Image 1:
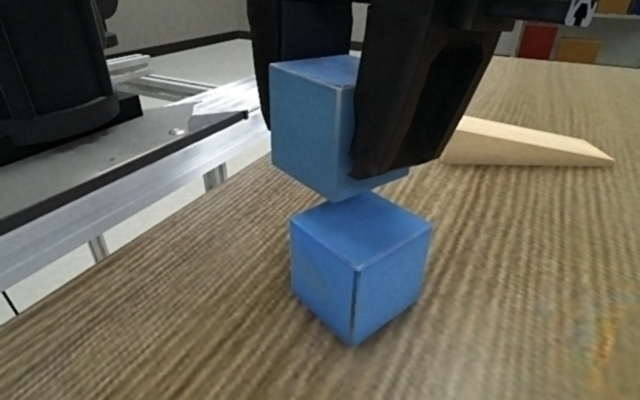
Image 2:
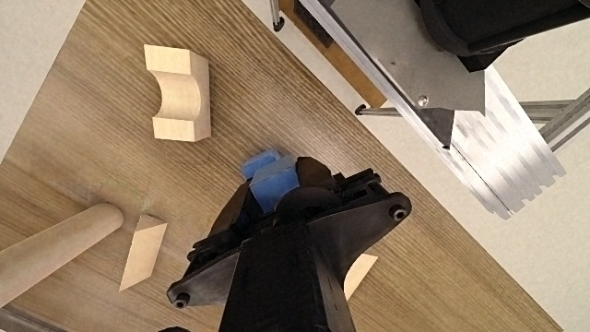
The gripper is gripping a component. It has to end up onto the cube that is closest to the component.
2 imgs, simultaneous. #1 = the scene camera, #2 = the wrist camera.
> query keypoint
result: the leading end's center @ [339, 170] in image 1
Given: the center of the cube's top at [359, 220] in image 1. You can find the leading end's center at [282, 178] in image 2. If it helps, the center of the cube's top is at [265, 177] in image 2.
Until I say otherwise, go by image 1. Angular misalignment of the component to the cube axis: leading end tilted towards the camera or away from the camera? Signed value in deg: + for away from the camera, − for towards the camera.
-1
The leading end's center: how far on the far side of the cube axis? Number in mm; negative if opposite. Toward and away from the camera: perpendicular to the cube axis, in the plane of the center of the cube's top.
+12.2
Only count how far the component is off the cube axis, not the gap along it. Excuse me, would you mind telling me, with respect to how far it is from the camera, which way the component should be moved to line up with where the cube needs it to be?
Nearer the camera
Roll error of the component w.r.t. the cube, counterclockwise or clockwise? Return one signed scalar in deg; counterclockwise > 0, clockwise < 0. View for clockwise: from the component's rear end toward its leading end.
0
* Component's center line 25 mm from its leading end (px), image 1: [344, 85]
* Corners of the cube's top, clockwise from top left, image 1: [284, 216], [360, 184], [436, 224], [357, 270]
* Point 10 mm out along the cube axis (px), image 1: [362, 189]
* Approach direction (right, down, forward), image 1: [-0.01, 0.86, 0.52]
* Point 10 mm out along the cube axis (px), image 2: [263, 181]
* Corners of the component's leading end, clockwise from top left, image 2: [255, 170], [291, 153], [308, 186], [273, 202]
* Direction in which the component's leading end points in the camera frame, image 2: [-0.04, -0.31, 0.95]
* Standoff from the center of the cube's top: 9.3 mm
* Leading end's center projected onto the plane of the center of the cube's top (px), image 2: [282, 174]
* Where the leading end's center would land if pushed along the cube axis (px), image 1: [338, 196]
